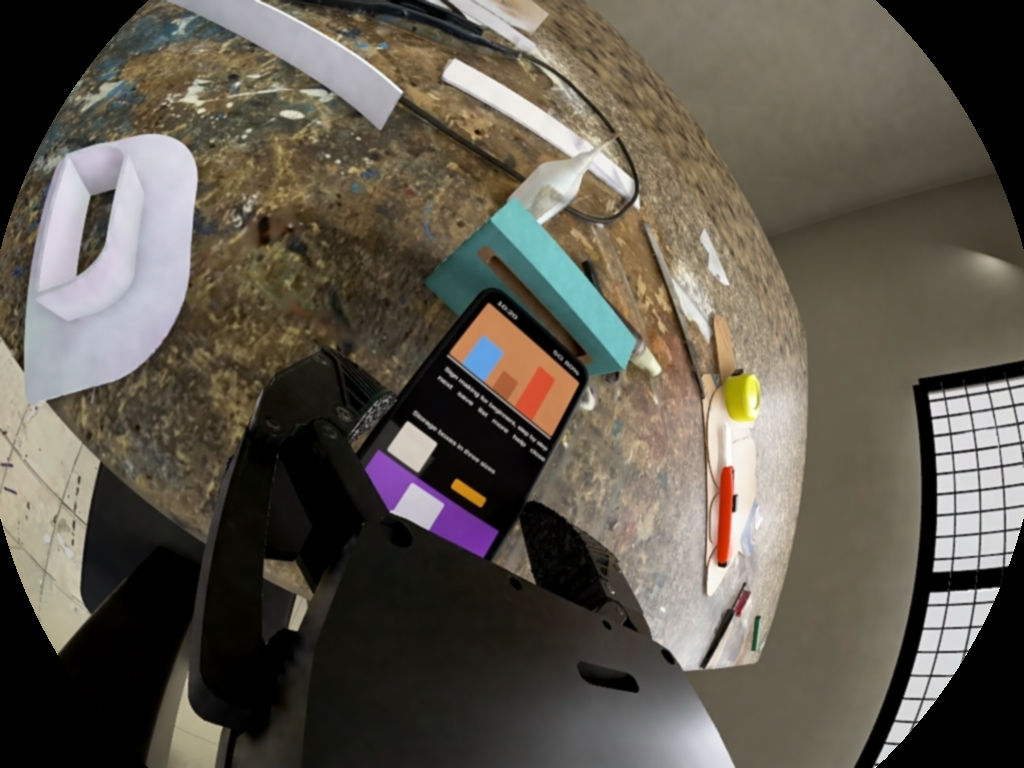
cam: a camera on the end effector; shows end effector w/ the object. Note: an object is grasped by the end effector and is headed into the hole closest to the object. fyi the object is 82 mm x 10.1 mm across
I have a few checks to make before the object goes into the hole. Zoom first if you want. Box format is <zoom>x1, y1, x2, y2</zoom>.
<zoom>300, 250, 680, 630</zoom>
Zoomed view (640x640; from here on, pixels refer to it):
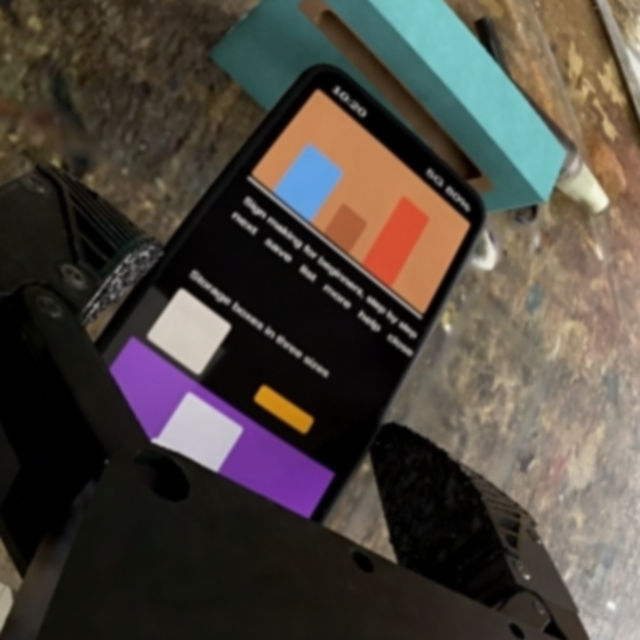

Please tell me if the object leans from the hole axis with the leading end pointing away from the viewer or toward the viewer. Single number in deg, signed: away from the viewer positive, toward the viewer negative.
0

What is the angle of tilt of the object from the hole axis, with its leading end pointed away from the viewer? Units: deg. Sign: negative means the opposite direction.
0

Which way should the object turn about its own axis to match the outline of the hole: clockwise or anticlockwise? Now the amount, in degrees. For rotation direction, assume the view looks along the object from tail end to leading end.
clockwise, 8°

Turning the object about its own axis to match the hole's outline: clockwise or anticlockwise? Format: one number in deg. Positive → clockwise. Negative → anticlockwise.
8
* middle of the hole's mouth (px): (402, 99)
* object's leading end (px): (407, 135)
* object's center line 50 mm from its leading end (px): (334, 249)
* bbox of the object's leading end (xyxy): [325, 62, 483, 202]
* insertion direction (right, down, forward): [0.47, -0.76, 0.44]
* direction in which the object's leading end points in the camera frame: [0.48, -0.76, 0.44]
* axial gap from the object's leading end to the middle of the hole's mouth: 10 mm
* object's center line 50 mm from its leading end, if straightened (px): (335, 250)
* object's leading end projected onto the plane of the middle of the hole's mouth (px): (420, 114)
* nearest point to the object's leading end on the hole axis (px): (388, 120)
